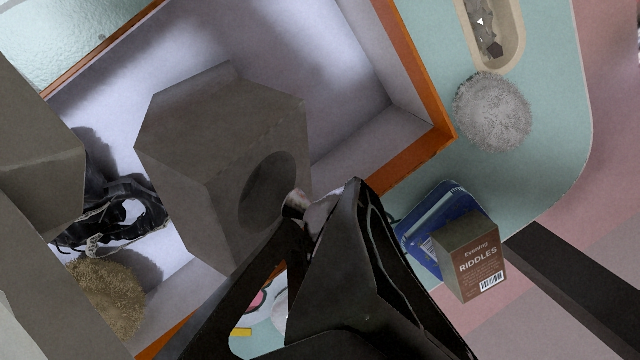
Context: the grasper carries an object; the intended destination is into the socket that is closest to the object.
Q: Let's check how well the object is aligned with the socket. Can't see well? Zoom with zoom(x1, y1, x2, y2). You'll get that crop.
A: zoom(220, 80, 390, 250)
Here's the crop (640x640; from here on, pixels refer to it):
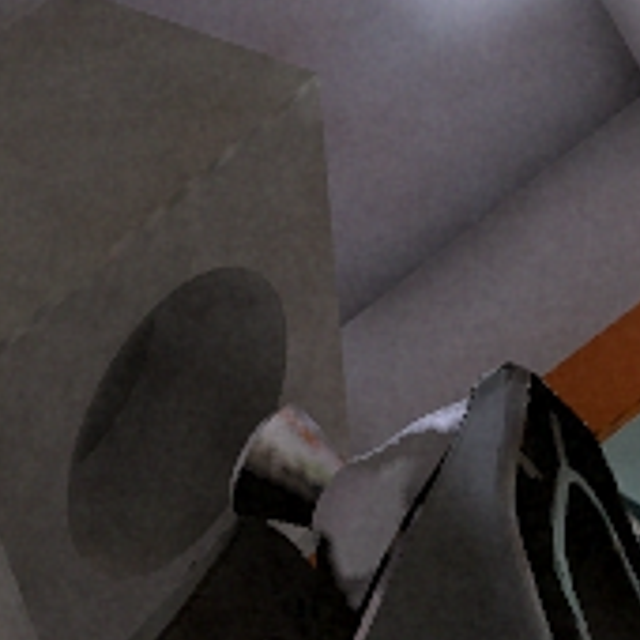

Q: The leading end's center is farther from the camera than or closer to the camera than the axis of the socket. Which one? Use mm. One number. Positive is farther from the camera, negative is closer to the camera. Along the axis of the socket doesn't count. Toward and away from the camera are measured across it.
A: 1

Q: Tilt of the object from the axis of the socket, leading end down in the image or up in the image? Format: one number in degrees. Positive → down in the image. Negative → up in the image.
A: -2

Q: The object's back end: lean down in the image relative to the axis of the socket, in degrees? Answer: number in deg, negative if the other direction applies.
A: 2

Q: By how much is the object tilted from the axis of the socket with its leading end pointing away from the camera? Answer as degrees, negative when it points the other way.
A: -7

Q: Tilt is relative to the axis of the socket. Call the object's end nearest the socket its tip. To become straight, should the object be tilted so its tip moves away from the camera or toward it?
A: It should be tilted so its tip moves away from the camera.

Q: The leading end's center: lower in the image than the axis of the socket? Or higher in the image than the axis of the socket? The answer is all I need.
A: higher
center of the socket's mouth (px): [186, 425]
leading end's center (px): [260, 455]
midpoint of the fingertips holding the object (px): [403, 485]
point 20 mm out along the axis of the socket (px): [341, 502]
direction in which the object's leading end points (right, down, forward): [-0.85, -0.44, 0.30]

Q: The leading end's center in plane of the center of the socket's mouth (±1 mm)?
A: no
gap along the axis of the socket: 9 mm
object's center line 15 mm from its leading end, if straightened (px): [381, 515]
